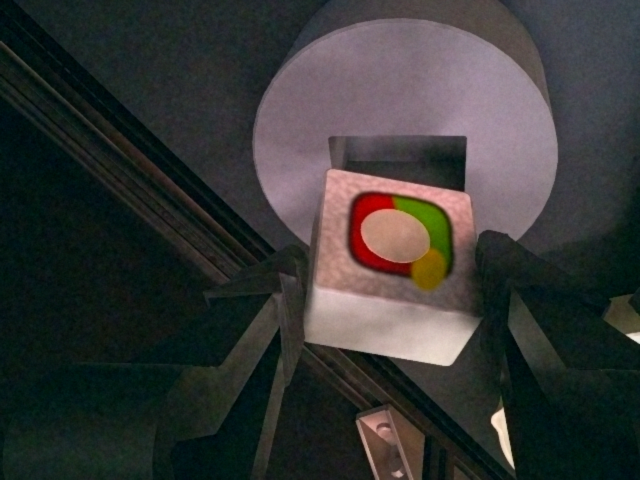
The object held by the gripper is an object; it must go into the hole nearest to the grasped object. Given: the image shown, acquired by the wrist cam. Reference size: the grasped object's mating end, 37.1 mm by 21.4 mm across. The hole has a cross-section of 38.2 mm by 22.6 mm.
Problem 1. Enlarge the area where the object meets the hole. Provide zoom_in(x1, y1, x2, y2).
zoom_in(270, 80, 590, 400)
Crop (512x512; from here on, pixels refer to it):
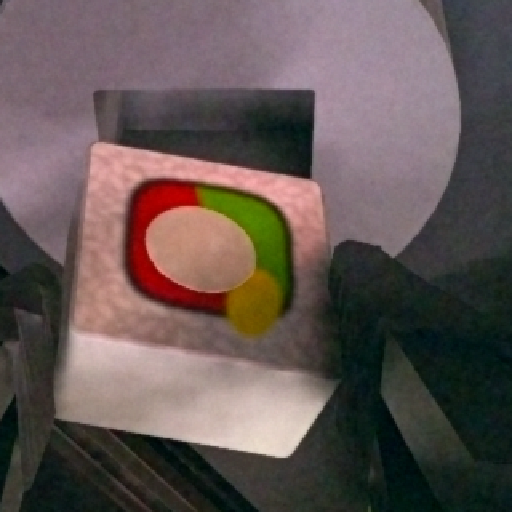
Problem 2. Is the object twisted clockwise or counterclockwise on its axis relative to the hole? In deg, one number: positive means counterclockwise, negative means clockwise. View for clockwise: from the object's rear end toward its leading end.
-17
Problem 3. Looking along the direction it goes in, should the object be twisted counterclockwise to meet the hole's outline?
Yes.
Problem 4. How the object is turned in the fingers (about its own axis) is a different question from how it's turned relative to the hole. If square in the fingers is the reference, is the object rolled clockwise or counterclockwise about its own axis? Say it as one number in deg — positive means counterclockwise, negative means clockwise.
-14
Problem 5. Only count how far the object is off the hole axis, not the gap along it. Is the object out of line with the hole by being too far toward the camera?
Yes
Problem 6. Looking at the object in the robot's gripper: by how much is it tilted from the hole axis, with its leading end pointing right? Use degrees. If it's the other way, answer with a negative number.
-6
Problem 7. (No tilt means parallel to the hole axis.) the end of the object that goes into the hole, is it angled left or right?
left
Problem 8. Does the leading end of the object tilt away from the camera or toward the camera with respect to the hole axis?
Toward
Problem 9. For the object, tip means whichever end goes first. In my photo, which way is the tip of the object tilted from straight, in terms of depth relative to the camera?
Toward the camera
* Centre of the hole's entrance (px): (203, 144)
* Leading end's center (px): (190, 203)
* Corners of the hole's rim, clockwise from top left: (92, 88), (315, 88), (310, 197), (105, 192)
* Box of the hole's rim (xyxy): [92, 88, 315, 197]
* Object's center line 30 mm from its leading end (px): (186, 356)
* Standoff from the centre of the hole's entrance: 2.11 cm
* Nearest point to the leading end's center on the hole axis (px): (189, 215)
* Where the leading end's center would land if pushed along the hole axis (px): (203, 132)
